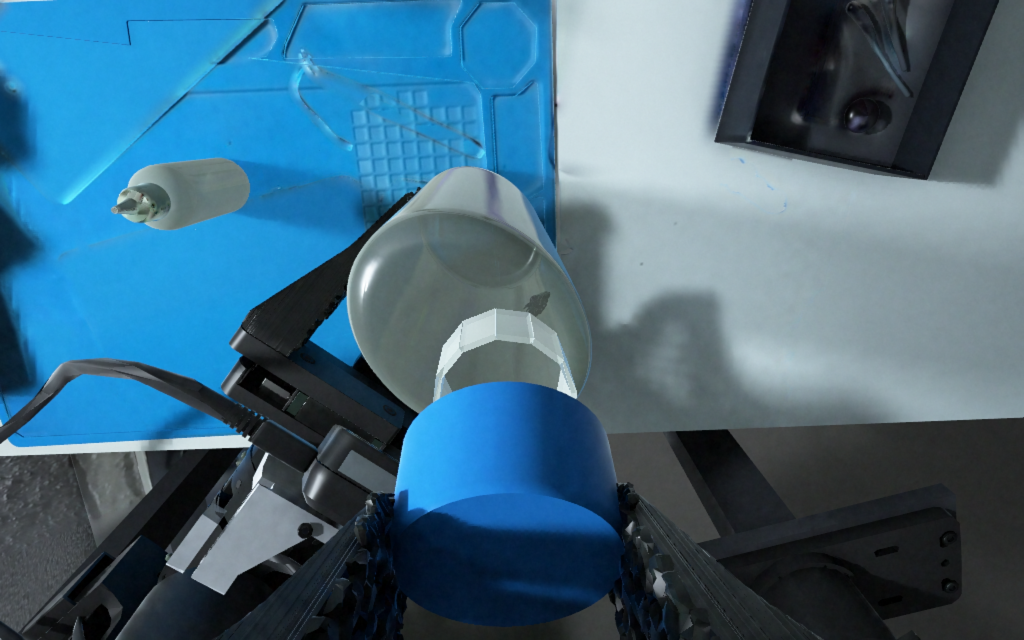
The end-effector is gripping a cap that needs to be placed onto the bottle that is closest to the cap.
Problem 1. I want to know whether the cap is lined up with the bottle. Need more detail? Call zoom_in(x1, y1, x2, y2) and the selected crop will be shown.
zoom_in(250, 200, 640, 590)
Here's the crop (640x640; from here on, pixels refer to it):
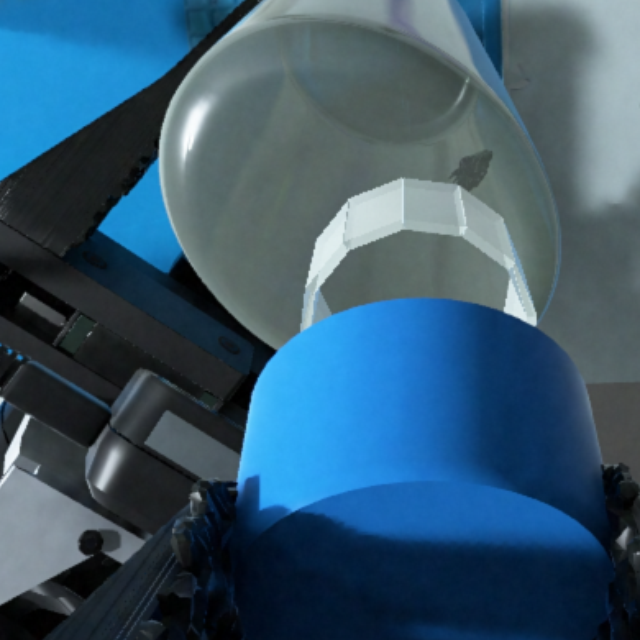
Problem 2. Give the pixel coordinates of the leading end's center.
[420, 425]
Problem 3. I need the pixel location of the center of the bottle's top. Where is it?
[418, 331]
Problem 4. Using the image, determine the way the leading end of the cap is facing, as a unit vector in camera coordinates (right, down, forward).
[-0.02, -0.58, 0.81]
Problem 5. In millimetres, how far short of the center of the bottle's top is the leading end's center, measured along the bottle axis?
23.6 mm
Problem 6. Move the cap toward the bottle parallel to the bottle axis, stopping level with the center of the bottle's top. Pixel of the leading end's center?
[416, 329]
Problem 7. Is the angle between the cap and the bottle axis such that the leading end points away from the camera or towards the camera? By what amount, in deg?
17 deg towards
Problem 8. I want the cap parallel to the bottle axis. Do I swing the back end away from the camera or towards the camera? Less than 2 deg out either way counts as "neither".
Towards
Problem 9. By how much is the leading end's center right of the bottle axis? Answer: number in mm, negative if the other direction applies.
-0.2
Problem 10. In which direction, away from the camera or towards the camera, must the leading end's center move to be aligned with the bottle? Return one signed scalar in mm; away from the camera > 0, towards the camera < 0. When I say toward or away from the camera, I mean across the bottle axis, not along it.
0.3
